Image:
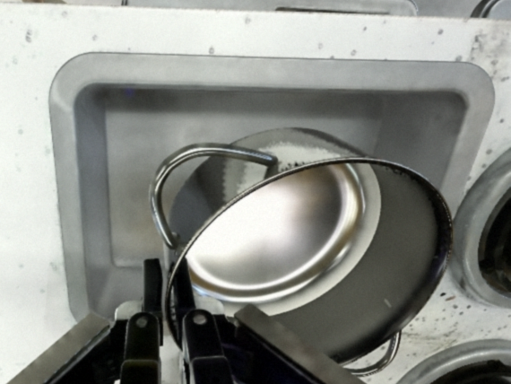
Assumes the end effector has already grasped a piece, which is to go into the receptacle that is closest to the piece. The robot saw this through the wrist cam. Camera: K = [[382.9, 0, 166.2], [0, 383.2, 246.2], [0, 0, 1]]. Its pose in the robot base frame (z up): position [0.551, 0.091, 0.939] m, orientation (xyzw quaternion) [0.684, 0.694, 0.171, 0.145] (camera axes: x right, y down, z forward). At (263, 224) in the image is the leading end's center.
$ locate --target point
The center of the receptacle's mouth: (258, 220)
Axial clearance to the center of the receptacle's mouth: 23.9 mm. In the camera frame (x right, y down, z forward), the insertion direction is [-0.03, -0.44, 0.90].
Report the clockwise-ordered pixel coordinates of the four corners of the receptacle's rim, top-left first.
(70, 81), (474, 91), (395, 321), (89, 321)
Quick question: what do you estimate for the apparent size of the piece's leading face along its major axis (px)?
189
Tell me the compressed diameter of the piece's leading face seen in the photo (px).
144
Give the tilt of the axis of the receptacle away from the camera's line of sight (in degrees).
27
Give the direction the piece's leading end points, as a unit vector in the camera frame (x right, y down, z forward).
[-0.12, -0.56, 0.82]
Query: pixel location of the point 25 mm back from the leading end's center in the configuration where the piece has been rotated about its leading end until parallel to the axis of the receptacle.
(276, 242)
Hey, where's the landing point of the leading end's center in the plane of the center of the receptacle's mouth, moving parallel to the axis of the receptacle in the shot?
(253, 209)
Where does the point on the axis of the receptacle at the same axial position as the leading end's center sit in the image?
(268, 235)
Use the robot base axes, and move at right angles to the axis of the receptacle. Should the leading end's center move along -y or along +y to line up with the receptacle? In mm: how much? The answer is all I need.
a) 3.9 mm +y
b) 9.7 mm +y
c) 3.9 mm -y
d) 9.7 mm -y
a
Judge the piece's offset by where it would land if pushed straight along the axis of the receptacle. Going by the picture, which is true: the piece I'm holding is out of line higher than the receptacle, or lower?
higher
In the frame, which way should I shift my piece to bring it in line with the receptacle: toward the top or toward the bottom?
bottom
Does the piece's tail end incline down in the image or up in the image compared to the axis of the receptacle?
Down
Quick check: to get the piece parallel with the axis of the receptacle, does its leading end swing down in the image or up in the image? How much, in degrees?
9° down
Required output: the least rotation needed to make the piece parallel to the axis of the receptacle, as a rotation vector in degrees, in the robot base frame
[6, -9, 0]
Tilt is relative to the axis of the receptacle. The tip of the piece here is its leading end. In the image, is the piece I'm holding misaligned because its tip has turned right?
No
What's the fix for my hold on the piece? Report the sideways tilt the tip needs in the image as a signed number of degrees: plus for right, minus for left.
5°
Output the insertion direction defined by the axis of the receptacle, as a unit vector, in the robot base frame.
[0.00, 0.00, -1.00]
